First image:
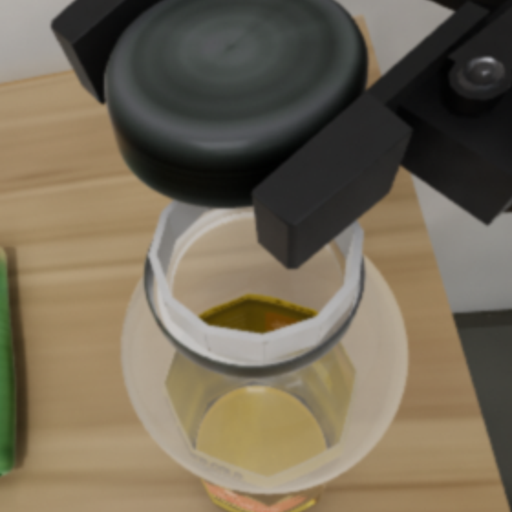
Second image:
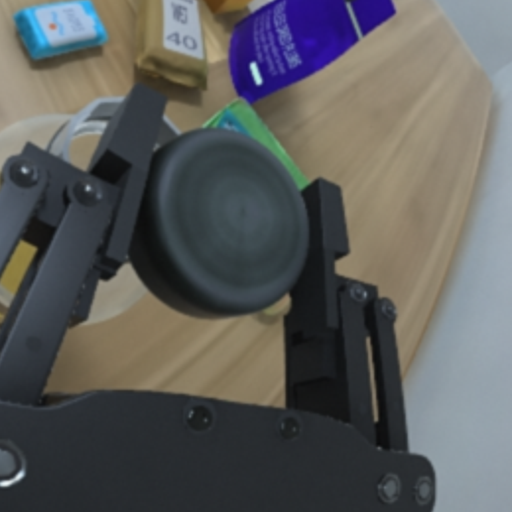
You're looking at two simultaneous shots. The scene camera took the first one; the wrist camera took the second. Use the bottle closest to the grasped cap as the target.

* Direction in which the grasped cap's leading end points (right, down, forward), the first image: [0.16, 0.46, 0.87]
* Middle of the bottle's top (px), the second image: (134,161)
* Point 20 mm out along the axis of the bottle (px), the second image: (178,127)
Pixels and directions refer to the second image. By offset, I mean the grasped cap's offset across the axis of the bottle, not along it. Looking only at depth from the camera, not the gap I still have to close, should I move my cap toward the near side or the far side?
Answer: Toward the near side.
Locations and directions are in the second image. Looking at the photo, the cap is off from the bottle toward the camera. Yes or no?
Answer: No
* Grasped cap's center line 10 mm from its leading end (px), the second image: (234,216)
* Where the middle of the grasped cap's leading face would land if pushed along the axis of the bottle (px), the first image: (234,148)
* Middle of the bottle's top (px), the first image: (252,243)
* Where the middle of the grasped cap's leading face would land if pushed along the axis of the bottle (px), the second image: (186,236)
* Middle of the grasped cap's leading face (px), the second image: (207,227)
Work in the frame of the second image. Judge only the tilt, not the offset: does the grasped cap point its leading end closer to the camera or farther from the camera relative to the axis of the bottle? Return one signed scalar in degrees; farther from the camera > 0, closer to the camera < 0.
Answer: +2
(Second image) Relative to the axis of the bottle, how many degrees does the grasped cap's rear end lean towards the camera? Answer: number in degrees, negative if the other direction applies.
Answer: +2
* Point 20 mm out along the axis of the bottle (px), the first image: (249,163)
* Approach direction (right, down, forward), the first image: [0.20, 0.45, 0.87]
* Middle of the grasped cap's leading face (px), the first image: (231,113)
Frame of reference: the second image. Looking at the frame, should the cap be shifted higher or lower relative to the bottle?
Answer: Higher
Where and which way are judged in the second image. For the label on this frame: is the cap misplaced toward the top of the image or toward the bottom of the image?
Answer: Bottom
